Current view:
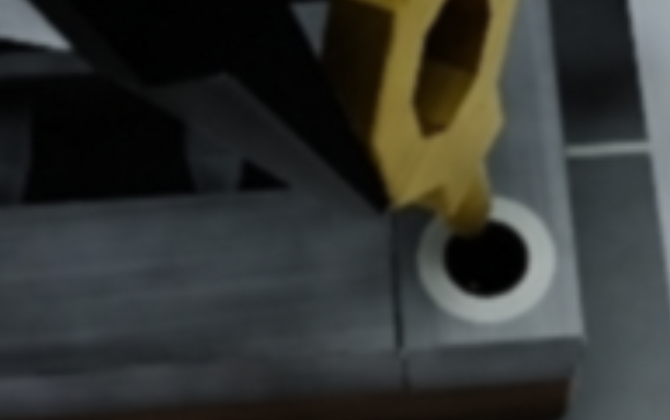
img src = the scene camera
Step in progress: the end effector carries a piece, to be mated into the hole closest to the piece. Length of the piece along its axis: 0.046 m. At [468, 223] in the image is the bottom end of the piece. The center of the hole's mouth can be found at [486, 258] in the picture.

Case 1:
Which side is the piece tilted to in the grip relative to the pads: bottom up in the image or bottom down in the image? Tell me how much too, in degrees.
0 deg
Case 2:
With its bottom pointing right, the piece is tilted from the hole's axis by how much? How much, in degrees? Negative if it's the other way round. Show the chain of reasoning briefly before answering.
Bottom at [468, 223]
30 mm back along its center line: [426, 62]
If it were straight, that would be at [467, 75]
The difference has a component of 41.2 px left
At about 11.4 px/mm, that's 41.2 / 11.4 = 3.6 mm
Its back end leans asin(3.6 / 30) = 7° that way, so its bottom points right
=> 7
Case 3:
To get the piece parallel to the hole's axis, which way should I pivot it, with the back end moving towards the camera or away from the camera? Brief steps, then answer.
Bottom at [468, 223]
30 mm back along its center line: [426, 62]
If it were straight, that would be at [467, 75]
The difference has a component of 13.8 px away from the camera
At about 9.93 px/mm, that's 13.8 / 9.93 = 1.4 mm
Its back end leans asin(1.4 / 30) = 3° that way, so its bottom points towards the camera
=> towards
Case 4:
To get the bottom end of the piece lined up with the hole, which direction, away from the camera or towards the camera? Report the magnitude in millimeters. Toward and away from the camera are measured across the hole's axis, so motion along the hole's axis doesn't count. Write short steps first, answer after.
Bottom at [468, 223], hole at [486, 258]
Gap along the axis ≈ 1.6 mm
Pushed straight in, it lands at [468, 229]
Its miss has a component of 28.5 px away from the camera
Scale that way ≈ 8.34 px/mm
Offset = 28.5 / 8.34 = 3.4 mm
=> towards, 3.4 mm
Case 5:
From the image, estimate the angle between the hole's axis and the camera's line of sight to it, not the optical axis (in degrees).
24 deg
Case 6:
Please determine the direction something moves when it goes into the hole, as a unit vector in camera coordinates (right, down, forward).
[-0.06, 0.32, 0.95]
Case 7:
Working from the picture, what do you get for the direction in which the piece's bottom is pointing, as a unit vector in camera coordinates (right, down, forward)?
[0.06, 0.36, 0.93]
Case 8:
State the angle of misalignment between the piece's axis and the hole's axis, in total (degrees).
7 deg
